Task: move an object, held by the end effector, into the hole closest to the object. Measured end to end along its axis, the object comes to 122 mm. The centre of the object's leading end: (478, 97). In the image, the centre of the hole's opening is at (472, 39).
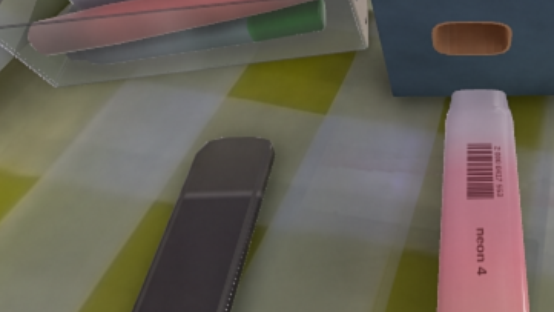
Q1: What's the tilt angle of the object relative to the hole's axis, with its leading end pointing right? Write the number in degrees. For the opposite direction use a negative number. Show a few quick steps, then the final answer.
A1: Leading end at (478, 97)
50 mm back along its center line: (481, 218)
If it were straight, that would be at (482, 222)
The difference has a component of 1.1 px left
At about 3.06 px/mm, that's 1.1 / 3.06 = 0.4 mm
Its rear end leans asin(0.4 / 50) = 0° that way
Final answer: 0
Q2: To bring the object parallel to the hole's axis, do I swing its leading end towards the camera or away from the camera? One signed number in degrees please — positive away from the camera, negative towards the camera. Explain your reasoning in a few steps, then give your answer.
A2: Leading end at (478, 97)
50 mm back along its center line: (481, 218)
If it were straight, that would be at (482, 222)
The difference has a component of 3.5 px towards the camera
At about 1.1 px/mm, that's 3.5 / 1.1 = 3.2 mm
Its rear end leans asin(3.2 / 50) = 4° that way, so its leading end points away from the camera
Final answer: -4
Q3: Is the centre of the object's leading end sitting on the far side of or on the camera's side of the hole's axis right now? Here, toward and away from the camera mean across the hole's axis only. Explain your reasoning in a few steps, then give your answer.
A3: Leading end at (478, 97), hole at (472, 39)
Gap along the axis ≈ 28.7 mm
Pushed straight in, it lands at (477, 43)
Its miss has a component of 4.4 px away from the camera
Scale that way ≈ 1.56 px/mm
Offset = 4.4 / 1.56 = 2.8 mm
Final answer: far side
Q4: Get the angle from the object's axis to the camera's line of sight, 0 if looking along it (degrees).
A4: 51
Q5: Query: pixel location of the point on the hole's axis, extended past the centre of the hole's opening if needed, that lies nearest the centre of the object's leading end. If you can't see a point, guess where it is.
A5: (473, 93)
